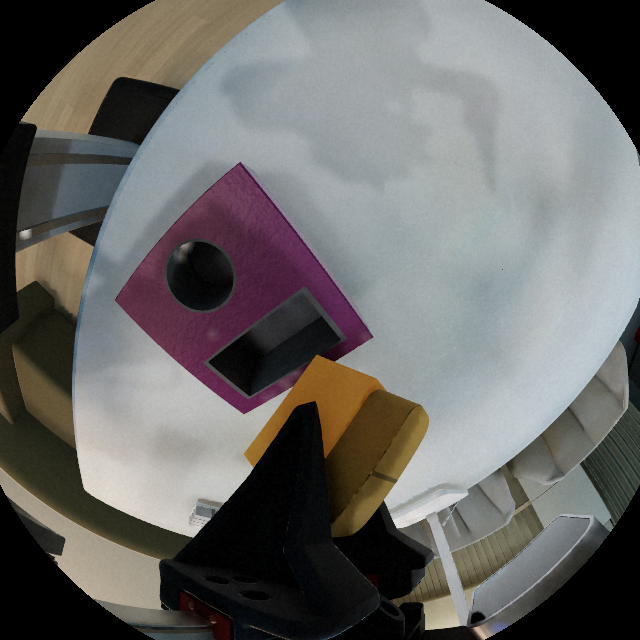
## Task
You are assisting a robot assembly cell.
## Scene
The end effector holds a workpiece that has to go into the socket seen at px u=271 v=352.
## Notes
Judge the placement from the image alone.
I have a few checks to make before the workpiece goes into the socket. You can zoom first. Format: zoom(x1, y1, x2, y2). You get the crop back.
zoom(120, 210, 510, 600)
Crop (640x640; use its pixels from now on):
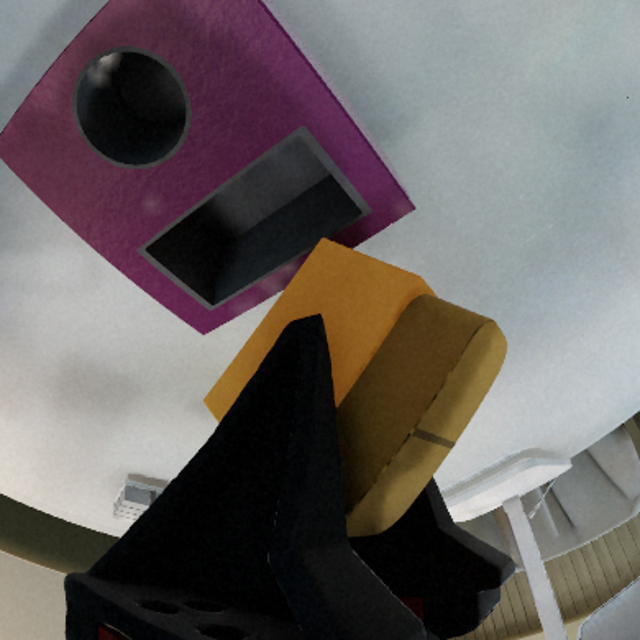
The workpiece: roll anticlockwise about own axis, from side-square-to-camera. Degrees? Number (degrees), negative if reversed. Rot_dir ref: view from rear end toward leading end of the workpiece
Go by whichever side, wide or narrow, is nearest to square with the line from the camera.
4
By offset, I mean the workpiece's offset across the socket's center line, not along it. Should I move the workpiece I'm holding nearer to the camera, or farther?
I should move it nearer.
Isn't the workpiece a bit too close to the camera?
No
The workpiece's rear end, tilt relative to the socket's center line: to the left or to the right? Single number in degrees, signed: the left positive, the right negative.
-30
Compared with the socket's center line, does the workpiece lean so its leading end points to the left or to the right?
left
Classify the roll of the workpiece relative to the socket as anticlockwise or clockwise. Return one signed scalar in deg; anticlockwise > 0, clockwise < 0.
1
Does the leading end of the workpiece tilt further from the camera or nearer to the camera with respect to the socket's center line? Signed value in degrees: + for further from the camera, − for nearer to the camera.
20
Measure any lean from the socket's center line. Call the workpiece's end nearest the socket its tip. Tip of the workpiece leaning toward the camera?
No
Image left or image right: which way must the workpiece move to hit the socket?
Image left
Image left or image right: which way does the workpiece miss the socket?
Image right
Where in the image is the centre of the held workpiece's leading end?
[293, 340]
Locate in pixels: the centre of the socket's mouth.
[248, 233]
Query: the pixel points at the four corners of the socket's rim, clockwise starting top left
[144, 249], [298, 134], [363, 212], [212, 306]
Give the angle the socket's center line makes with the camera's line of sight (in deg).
36
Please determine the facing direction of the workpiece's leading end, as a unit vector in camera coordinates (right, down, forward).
[-0.62, -0.14, 0.77]
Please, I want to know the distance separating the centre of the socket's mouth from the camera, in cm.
12.7 cm
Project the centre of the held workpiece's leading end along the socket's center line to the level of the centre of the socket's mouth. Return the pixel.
[290, 295]
